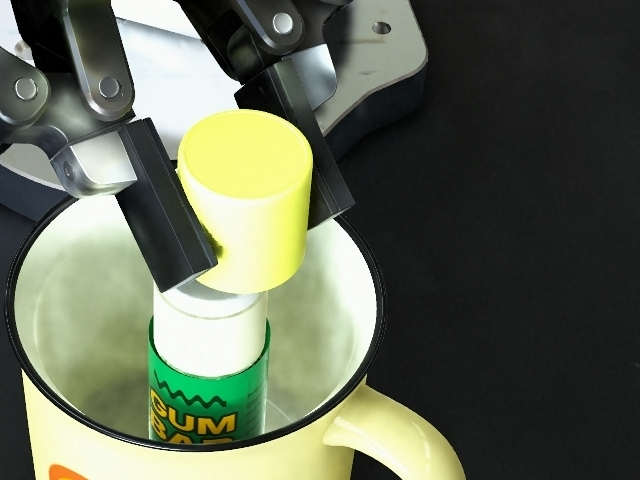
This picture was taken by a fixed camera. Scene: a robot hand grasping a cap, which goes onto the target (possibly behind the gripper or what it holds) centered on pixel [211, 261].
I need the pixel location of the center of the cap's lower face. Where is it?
(240, 245)
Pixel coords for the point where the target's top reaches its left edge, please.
(157, 260)
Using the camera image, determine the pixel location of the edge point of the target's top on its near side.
(210, 302)
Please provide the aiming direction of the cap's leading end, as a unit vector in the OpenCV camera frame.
[-0.07, 0.68, 0.73]
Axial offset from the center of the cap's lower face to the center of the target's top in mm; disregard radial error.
5.2 mm
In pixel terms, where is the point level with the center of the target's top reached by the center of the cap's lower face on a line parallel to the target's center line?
(239, 260)
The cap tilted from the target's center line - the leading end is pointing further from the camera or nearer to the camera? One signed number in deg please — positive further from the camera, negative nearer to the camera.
-0.2
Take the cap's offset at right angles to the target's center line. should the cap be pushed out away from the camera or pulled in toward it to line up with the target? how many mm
pulled in toward the camera, 0.8 mm
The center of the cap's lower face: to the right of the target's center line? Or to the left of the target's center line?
right
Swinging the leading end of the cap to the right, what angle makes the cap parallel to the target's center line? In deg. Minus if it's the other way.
0.9
